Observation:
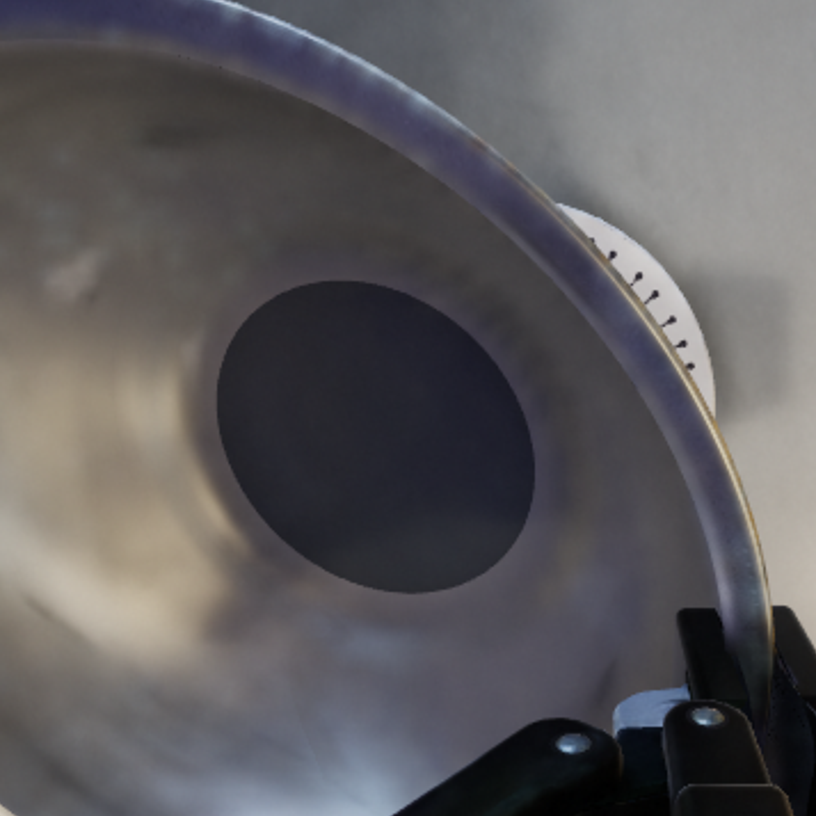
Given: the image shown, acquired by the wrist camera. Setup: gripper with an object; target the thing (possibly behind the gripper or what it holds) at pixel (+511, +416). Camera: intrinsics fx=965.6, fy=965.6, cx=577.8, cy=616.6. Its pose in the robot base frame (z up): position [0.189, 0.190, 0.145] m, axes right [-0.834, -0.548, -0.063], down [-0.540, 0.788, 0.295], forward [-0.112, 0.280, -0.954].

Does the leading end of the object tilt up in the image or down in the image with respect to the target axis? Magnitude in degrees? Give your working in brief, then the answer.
Leading end at (374, 450)
50 mm back along its center line: (276, 560)
If it were straight, that would be at (304, 485)
The difference has a component of 78.9 px down in the image
At about 5.11 px/mm, that's 78.9 / 5.11 = 15.4 mm
Its rear end leans asin(15.4 / 50) = 18° that way, so its leading end points up in the image
Answer: Up, 18°
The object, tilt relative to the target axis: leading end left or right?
Right
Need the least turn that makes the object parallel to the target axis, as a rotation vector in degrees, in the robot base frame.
[20, 2, 0]
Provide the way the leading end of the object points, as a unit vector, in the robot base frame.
[0.04, -0.35, -0.94]
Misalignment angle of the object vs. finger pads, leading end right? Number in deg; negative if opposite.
14
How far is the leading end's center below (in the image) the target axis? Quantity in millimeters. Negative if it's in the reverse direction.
6.2
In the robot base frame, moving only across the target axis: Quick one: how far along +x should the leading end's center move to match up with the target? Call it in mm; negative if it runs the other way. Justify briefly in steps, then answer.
Move right ≈ 30.2 mm, along [-0.84, -0.55, 0.00]
Move down in the image ≈ -6.2 mm, along [-0.55, 0.84, 0.00]
x: 30.2 × -0.84 + -6.2 × -0.55 = -22.0 mm
Answer: -22.0
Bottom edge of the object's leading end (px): (407, 610)
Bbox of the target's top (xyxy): [312, 197, 713, 608]
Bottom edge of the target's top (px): (515, 610)
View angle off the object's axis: 35°
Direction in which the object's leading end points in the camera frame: [0.22, -0.57, 0.79]
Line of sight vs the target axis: 9°
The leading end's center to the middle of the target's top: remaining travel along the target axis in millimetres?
Unclear from nearly end-on: roughly 0 to 26 mm. A side view would help.
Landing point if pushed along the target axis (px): (397, 439)
